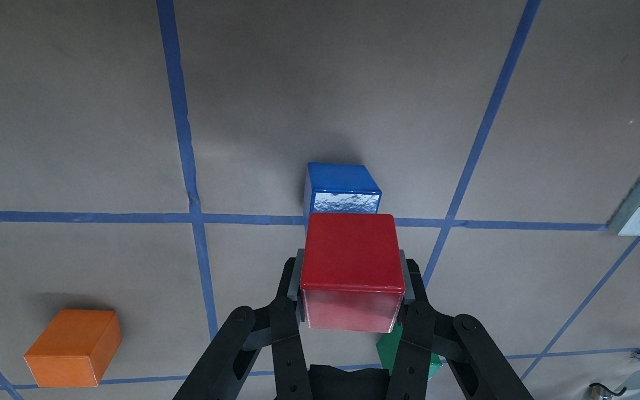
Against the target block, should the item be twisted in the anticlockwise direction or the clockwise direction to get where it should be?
clockwise
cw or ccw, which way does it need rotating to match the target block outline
cw
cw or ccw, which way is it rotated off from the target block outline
ccw
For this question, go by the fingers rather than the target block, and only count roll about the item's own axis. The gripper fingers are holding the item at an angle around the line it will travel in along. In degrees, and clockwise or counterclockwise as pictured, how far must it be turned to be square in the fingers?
3 degrees, counterclockwise
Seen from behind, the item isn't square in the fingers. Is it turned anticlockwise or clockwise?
clockwise
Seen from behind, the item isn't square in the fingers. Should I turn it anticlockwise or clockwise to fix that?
anticlockwise
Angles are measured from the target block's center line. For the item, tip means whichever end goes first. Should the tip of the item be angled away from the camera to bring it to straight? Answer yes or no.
yes
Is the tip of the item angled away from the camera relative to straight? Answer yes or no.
no
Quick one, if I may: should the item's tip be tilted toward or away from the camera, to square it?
Away
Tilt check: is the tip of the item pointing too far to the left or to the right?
right
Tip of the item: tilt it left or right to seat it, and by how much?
Left by 14°
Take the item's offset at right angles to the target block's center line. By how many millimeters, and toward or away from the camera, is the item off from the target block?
1.9 mm toward the camera.
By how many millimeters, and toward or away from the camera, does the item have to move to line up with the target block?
1.9 mm away from the camera.
